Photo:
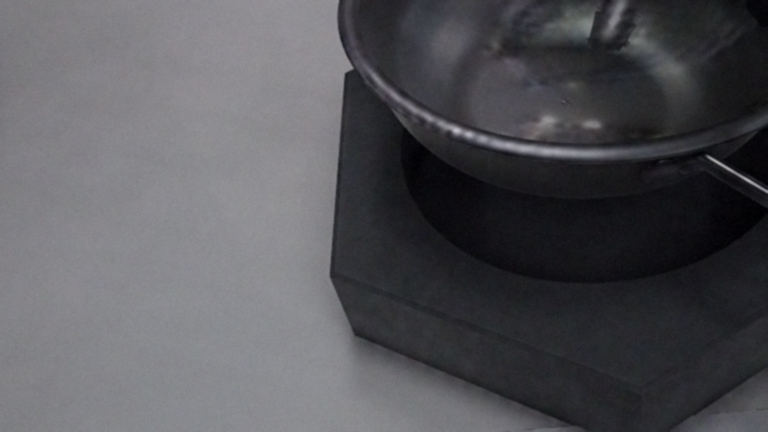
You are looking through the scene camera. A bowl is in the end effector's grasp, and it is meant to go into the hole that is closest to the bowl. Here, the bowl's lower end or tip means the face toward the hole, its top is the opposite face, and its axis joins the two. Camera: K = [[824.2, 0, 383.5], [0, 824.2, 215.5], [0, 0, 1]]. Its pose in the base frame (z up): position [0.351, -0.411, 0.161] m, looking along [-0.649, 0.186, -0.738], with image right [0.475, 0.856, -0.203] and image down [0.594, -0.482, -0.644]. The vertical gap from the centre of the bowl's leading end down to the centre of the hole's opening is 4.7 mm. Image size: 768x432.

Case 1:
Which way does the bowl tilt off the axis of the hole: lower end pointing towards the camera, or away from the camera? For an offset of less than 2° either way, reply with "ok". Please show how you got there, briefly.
If it were straight, the bowl would be seen about 48° from end-on
It's seen about 51° from end-on
Its top leans 51 - 48 = 3° away from the camera, so its lower end points towards the camera
Answer: towards
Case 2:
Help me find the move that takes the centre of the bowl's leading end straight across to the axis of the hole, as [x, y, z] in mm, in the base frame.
[5.0, 1.4, 0.0]
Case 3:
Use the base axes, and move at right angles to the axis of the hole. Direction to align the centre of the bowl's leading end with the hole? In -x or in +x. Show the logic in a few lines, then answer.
Move right ≈ 4.1 mm, along [0.59, 0.81, 0.00]
Move away from the camera ≈ -3.2 mm, along [-0.81, 0.59, 0.00]
x: 4.1 × 0.59 + -3.2 × -0.81 = 5.0 mm
Answer: +x
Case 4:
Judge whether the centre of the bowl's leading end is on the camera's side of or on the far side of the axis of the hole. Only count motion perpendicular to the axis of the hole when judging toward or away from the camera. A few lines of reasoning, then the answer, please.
Lower end at (567, 104), hole at (586, 128)
Gap along the axis ≈ 4.7 mm
Pushed straight in, it lands at (567, 119)
Its miss has a component of 9.6 px away from the camera
Scale that way ≈ 2.99 px/mm
Offset = 9.6 / 2.99 = 3.2 mm
Answer: far side
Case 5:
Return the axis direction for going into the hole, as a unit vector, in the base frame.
[0.00, 0.00, -1.00]
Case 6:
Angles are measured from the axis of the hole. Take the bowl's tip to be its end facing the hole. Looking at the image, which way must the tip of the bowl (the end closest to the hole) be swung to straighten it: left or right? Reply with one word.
right
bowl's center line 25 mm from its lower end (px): (575, 10)
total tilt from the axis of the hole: 7°
